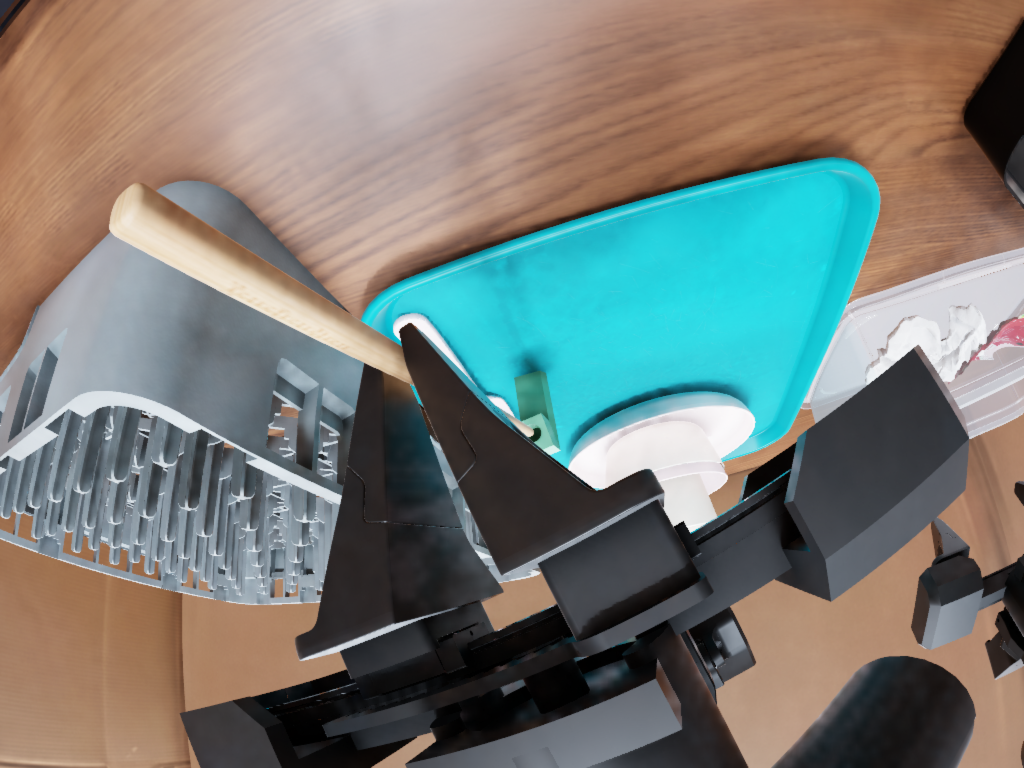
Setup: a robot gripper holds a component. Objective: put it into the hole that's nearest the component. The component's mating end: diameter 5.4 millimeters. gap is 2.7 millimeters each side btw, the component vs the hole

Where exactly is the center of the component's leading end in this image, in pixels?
(529, 432)
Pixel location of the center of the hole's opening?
(532, 433)
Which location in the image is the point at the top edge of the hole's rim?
(532, 423)
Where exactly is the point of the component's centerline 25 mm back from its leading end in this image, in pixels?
(519, 426)
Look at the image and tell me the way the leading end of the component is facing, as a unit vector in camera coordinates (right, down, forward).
[0.25, 0.21, 0.95]
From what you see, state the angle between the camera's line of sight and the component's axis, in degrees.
14.0
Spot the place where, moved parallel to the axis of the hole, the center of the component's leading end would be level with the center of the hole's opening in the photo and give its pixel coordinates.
(534, 435)
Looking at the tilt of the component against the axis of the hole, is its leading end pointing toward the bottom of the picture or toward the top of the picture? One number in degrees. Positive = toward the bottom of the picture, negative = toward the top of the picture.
-2.1
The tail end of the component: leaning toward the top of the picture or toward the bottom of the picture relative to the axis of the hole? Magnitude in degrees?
2.1° down
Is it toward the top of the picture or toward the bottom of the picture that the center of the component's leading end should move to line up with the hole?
up
